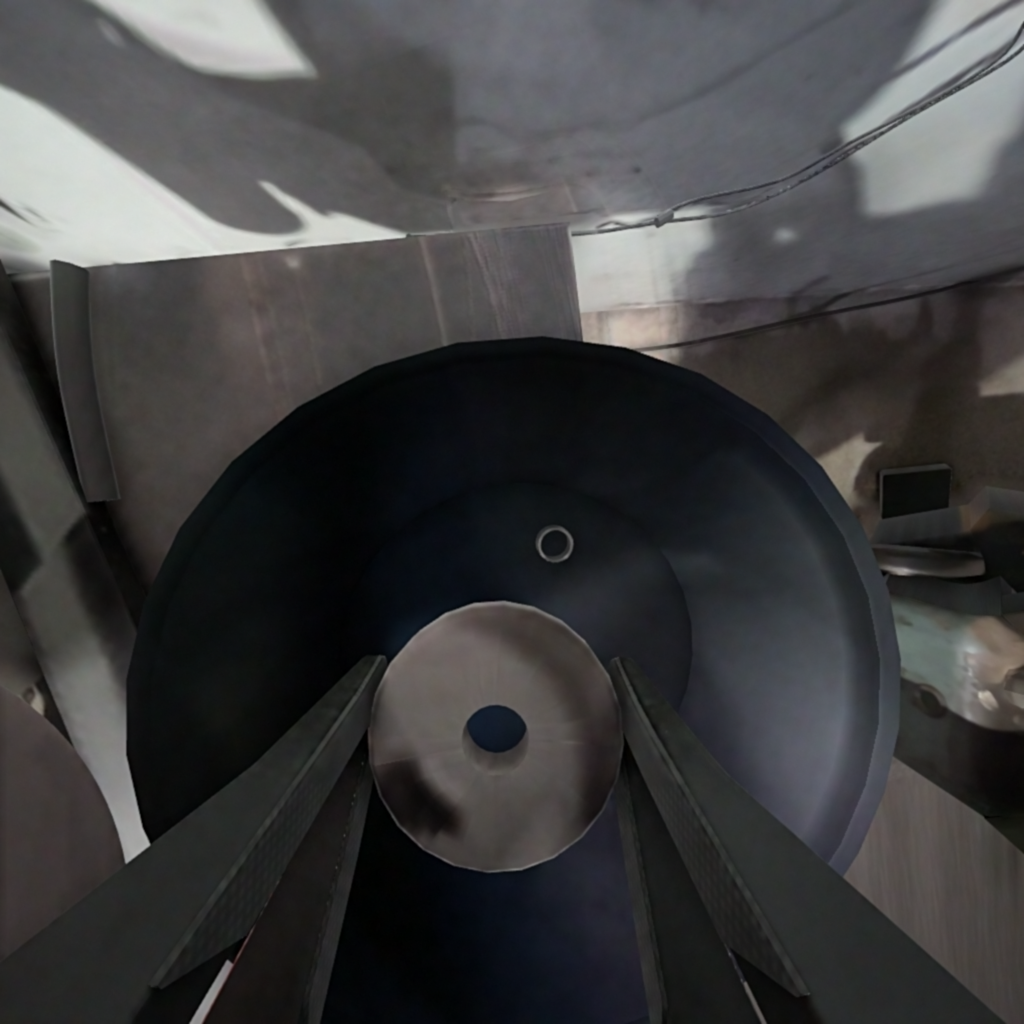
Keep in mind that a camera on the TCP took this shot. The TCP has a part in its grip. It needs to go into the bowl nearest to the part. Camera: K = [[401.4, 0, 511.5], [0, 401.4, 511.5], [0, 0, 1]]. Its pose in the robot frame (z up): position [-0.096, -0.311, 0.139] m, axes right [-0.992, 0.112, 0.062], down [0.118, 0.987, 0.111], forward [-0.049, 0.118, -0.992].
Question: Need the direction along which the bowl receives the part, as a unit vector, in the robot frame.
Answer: [0.00, 0.00, -1.00]

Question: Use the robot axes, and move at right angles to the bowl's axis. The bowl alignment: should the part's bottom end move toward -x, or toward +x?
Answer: -x

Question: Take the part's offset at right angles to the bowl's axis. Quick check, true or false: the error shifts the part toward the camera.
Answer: True

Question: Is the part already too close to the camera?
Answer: Yes

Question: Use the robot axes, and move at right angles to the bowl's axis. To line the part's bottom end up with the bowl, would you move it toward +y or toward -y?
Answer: +y

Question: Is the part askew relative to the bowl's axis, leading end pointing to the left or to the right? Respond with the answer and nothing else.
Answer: right

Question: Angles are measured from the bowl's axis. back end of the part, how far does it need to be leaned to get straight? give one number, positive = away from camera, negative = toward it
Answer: +12°

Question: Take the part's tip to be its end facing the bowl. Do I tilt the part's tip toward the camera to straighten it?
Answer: Yes.
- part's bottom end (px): (497, 720)
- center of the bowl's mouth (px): (537, 739)
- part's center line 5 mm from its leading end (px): (496, 730)
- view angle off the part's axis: 23°
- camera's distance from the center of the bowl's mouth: 11.5 cm
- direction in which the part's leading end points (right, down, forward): [0.00, 0.09, 1.00]
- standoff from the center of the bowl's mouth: 6.6 mm
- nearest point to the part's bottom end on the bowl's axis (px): (541, 758)
